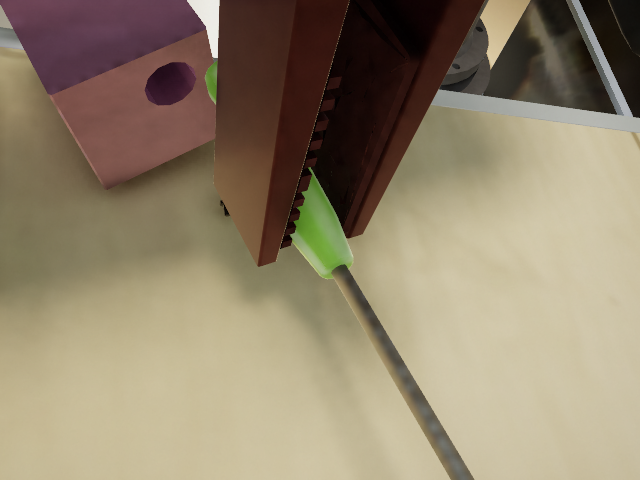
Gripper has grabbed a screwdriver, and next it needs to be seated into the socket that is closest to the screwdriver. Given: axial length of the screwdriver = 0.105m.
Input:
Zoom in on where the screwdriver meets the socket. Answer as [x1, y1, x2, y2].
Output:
[90, 0, 300, 210]
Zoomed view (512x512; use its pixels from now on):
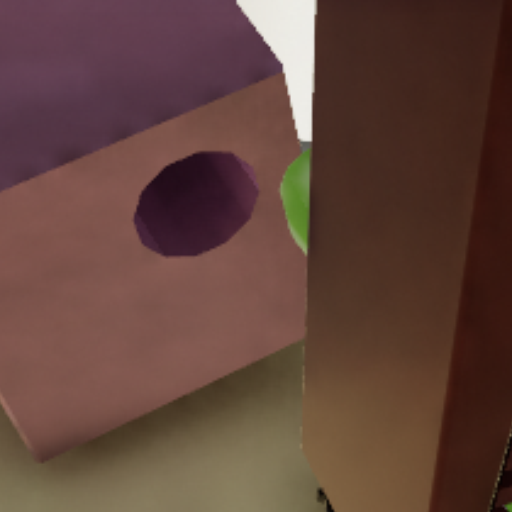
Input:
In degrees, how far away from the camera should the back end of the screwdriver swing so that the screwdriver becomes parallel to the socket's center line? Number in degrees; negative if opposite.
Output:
4
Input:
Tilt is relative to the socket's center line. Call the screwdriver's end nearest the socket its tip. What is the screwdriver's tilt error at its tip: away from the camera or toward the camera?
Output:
The tip is off by 4° away from the camera.
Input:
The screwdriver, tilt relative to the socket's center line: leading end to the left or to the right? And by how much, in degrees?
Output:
right, 4 degrees
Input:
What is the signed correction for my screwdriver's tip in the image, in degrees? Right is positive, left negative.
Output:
-4°
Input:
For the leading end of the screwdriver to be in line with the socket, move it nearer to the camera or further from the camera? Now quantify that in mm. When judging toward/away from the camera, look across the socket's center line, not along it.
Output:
further, 1.9 mm
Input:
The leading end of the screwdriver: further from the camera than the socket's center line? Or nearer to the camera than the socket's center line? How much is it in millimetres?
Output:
nearer, 1.9 mm
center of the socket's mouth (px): (197, 205)
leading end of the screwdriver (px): (323, 177)
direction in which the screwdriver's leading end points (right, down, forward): [-0.45, -0.77, 0.45]
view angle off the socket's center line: 47 degrees
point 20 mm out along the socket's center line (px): (292, 350)
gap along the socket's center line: 7.4 mm
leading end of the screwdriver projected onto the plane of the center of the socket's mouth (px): (287, 127)
